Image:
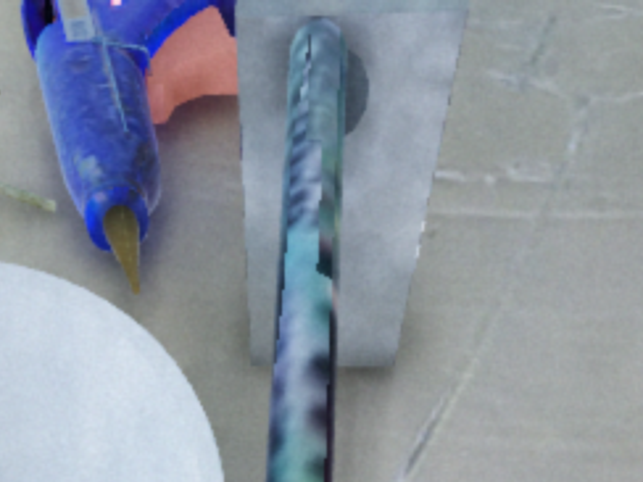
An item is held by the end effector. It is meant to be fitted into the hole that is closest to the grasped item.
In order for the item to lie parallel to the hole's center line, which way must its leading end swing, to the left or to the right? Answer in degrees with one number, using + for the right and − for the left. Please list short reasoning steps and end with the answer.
Leading end at (318, 56)
50 mm back along its center line: (307, 293)
If it were straight, that would be at (304, 272)
The difference has a component of 3.2 px to the right
At about 6.19 px/mm, that's 3.2 / 6.19 = 0.5 mm
Its rear end leans asin(0.5 / 50) = 1° that way, so its leading end points to the left
Final answer: 1
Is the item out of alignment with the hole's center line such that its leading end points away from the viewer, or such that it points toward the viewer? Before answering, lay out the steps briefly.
If it were straight, the item would be seen about 28° from end-on
It's seen about 32° from end-on
Its rear end leans 32 - 28 = 4° away from the viewer, so its leading end points toward the viewer
Final answer: toward
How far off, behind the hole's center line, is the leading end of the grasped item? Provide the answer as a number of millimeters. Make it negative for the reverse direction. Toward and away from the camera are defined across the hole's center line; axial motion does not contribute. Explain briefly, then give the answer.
Leading end at (318, 56), hole at (328, 96)
Gap along the axis ≈ 3.0 mm
Pushed straight in, it lands at (318, 44)
Its miss has a component of 52.4 px toward the viewer
Scale that way ≈ 6.9 px/mm
Offset = 52.4 / 6.9 = 7.6 mm
Final answer: -7.6
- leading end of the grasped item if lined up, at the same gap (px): (328, 107)
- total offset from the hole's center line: 8.0 mm
